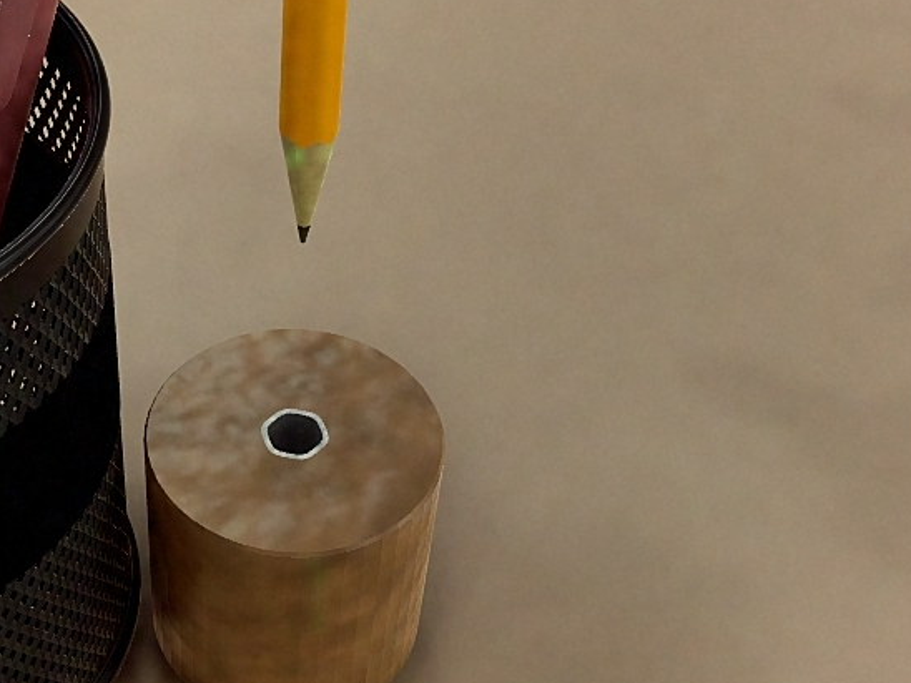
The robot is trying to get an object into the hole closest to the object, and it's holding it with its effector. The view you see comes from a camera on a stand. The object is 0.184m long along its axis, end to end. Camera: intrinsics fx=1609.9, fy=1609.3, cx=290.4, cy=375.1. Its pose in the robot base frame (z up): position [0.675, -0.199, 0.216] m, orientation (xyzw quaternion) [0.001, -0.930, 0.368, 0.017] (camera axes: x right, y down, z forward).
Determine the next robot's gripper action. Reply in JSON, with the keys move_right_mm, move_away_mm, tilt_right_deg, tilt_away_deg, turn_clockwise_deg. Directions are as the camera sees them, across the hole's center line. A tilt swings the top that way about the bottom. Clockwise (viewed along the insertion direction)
{"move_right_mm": 0.2, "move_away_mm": -4.2, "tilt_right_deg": 0, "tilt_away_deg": -1, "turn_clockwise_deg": 0}
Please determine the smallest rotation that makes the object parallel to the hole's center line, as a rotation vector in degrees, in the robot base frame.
[-1, 0, 0]
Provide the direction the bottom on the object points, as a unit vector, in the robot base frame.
[0.00, 0.02, -1.00]
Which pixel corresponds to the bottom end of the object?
(302, 242)
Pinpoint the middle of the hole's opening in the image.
(294, 433)
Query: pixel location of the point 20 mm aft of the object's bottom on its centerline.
(309, 117)
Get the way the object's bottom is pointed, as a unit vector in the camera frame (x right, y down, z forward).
[-0.03, 0.70, 0.71]
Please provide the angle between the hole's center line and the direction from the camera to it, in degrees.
41
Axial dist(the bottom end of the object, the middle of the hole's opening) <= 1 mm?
No
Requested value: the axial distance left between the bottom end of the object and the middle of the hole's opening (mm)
33.1
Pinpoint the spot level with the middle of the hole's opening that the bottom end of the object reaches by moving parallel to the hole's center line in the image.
(294, 411)
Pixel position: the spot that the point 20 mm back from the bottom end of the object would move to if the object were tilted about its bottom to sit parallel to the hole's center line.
(309, 119)
